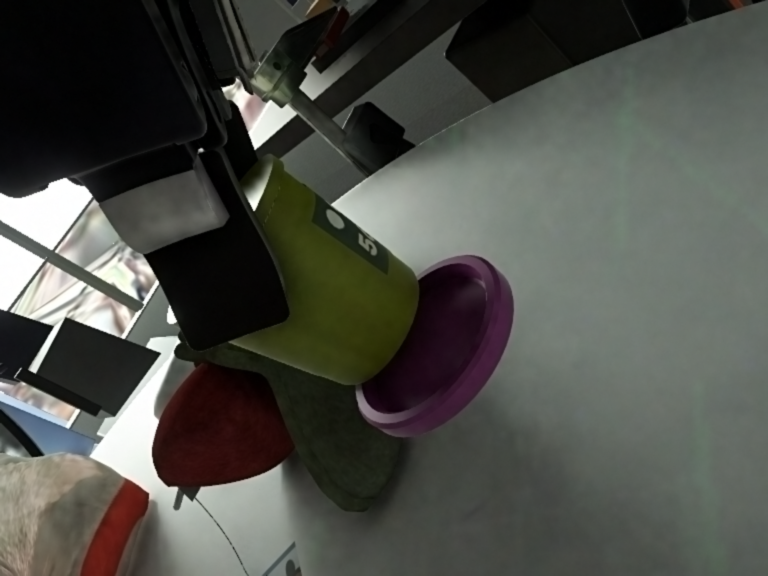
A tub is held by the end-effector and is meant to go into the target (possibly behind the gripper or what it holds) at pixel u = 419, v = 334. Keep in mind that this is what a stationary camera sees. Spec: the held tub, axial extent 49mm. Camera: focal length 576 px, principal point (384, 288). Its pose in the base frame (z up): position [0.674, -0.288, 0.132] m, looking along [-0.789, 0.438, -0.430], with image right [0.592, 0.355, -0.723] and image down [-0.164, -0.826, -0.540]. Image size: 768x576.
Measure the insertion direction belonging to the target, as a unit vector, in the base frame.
[0.00, 0.00, -1.00]

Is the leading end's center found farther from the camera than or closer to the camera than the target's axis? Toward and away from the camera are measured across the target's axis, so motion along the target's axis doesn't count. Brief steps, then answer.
Leading end at (376, 325), target at (419, 334)
Gap along the axis ≈ 2.4 mm
Pushed straight in, it lands at (382, 329)
Its miss has a component of 33.0 px farther from the camera
Scale that way ≈ 1.84 px/mm
Offset = 33.0 / 1.84 = 17.9 mm
Final answer: farther

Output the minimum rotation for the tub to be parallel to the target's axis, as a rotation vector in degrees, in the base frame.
[-4, 2, 0]

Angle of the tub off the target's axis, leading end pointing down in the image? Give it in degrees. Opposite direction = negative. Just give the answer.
-4

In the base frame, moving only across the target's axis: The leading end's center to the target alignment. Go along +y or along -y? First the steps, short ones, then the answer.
Move down in the image ≈ -4.6 mm, along [-0.44, -0.90, 0.00]
Move farther from the camera ≈ -17.9 mm, along [-0.90, 0.44, 0.00]
y: -4.6 × -0.9 + -17.9 × 0.44 = -3.7 mm
Final answer: -y

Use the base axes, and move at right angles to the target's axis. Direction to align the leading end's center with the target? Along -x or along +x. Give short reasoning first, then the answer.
Move down in the image ≈ -4.6 mm, along [-0.44, -0.90, 0.00]
Move farther from the camera ≈ -17.9 mm, along [-0.90, 0.44, 0.00]
x: -4.6 × -0.44 + -17.9 × -0.9 = 18.1 mm
Final answer: +x

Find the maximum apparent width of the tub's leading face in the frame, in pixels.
134 px

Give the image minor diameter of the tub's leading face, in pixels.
60 px

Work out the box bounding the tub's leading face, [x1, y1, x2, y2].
[336, 267, 421, 387]

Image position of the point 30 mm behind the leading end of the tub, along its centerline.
(285, 272)

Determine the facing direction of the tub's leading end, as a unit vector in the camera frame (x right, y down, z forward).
[0.77, 0.48, 0.43]

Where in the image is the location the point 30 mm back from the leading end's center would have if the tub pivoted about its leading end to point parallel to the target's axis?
(291, 265)

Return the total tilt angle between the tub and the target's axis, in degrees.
4°
